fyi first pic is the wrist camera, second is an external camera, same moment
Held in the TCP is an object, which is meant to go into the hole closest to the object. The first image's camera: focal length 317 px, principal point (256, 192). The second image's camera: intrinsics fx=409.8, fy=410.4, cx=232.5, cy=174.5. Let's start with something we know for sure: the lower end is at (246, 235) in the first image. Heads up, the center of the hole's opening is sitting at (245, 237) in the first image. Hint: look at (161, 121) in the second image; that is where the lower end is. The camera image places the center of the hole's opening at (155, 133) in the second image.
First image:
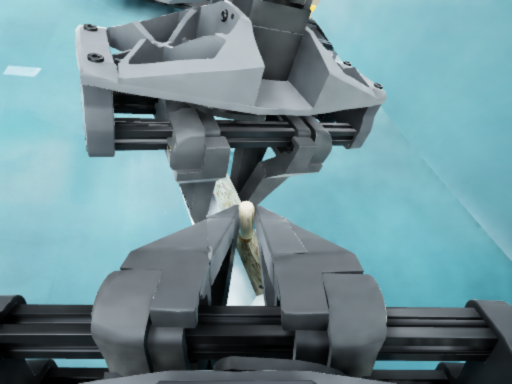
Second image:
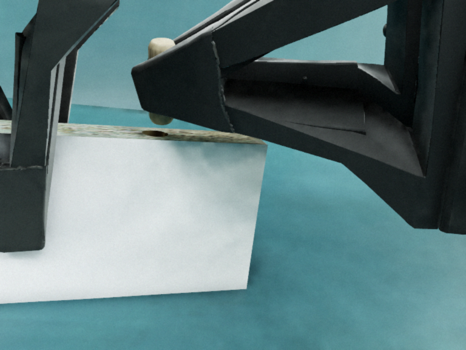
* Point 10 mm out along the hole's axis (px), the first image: (250, 225)
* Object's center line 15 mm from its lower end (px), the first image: (246, 217)
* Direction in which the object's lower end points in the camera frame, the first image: [-0.02, 0.70, 0.71]
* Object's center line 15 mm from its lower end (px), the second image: (162, 74)
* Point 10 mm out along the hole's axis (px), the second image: (156, 101)
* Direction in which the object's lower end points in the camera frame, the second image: [-0.11, 0.82, 0.56]
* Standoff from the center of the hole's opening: 4 mm
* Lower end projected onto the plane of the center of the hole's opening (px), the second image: (160, 134)
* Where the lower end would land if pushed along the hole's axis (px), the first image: (244, 239)

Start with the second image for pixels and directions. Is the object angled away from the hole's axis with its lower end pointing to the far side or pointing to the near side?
Far side

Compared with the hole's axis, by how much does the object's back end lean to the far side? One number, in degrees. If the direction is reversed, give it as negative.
-16

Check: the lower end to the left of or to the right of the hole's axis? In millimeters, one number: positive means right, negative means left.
2

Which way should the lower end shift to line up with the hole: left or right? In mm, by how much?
2 mm left

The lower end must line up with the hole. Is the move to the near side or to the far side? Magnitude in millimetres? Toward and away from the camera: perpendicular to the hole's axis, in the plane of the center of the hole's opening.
1 mm to the far side

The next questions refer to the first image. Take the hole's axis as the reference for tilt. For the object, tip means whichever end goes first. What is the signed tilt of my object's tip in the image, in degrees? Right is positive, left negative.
14°
